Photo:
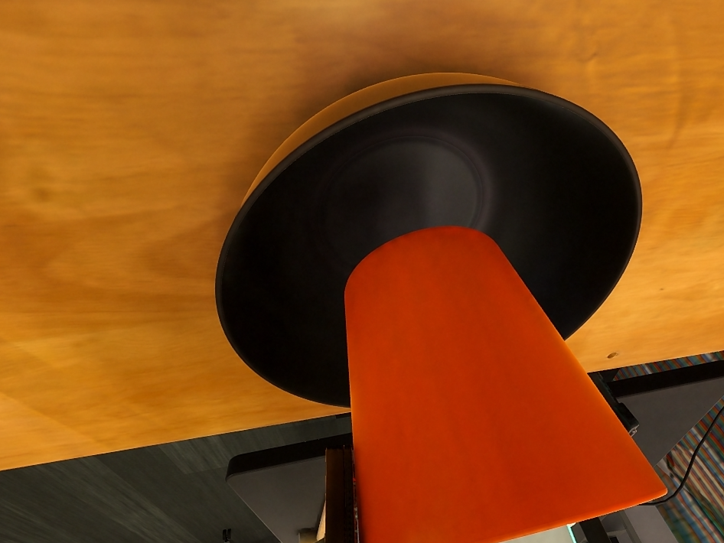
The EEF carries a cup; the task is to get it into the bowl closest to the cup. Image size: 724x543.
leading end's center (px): x=419, y=273
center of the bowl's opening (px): x=434, y=302
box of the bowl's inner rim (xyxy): [220, 96, 637, 407]
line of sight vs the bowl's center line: 50 degrees
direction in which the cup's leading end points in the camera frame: [-0.22, -0.83, 0.51]
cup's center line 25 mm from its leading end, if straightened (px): x=439, y=326
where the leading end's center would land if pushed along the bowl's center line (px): x=415, y=262

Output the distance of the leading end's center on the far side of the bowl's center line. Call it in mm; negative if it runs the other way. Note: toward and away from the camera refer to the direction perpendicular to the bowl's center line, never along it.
-25.5

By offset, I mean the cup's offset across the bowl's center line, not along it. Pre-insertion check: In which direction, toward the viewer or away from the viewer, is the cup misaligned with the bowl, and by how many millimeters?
Toward the viewer, 25.5 mm

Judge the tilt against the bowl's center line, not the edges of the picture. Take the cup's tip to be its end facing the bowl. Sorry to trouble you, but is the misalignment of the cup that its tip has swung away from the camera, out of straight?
No
